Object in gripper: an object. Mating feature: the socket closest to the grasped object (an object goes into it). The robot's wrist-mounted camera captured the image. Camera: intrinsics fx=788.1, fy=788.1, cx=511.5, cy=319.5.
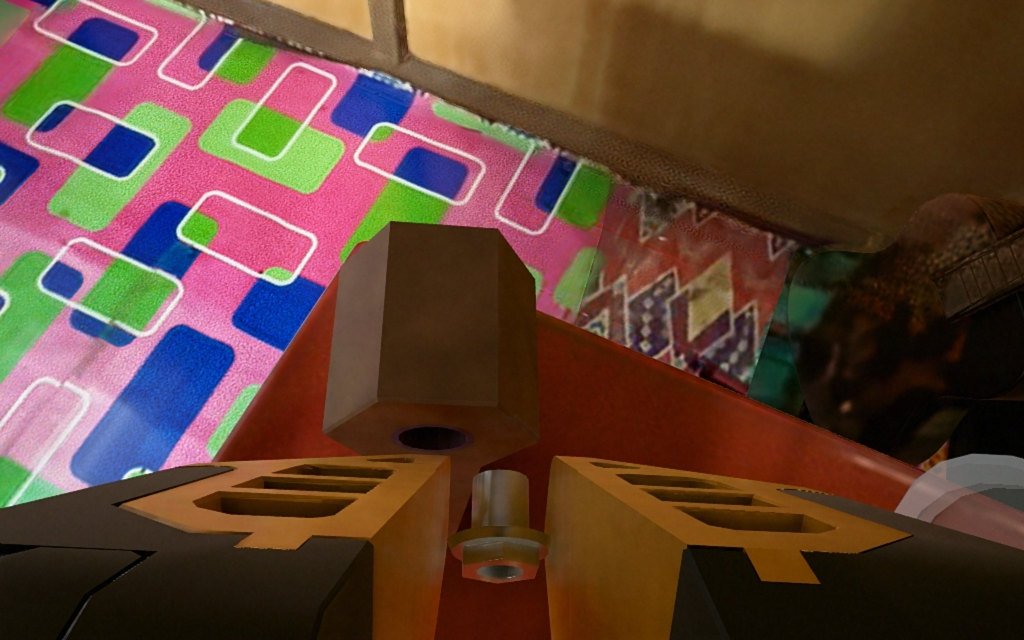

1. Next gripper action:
Swing the object's rear end 5° to the far side, pivoting on its leading end. Move the object 0.0099 m left. Then guide it straight in.
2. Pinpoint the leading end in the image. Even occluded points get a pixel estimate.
(500, 480)
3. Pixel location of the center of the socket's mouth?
(432, 438)
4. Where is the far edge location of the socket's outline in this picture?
(433, 450)
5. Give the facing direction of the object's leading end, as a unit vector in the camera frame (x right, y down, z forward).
[0.00, -0.84, 0.55]
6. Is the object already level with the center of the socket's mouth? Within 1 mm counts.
No
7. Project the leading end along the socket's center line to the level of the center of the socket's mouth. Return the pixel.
(500, 439)
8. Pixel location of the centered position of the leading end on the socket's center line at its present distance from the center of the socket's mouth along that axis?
(431, 480)
